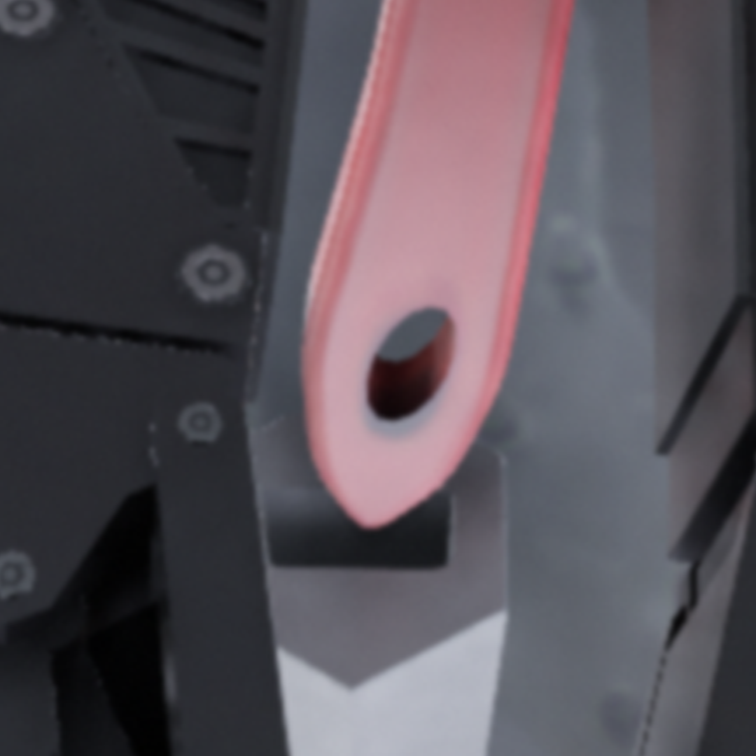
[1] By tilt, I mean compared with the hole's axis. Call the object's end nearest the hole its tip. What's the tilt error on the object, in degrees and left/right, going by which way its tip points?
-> 8° left
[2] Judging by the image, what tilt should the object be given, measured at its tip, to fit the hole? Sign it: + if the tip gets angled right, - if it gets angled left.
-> 8°
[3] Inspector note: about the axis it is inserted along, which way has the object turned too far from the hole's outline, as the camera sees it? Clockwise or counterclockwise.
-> clockwise
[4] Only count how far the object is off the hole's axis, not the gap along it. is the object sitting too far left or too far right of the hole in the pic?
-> too far right
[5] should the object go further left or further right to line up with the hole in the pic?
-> further left
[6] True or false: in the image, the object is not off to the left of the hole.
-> True
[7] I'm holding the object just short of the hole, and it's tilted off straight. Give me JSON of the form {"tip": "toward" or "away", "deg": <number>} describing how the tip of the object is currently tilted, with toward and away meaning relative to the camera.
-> {"tip": "toward", "deg": 16}
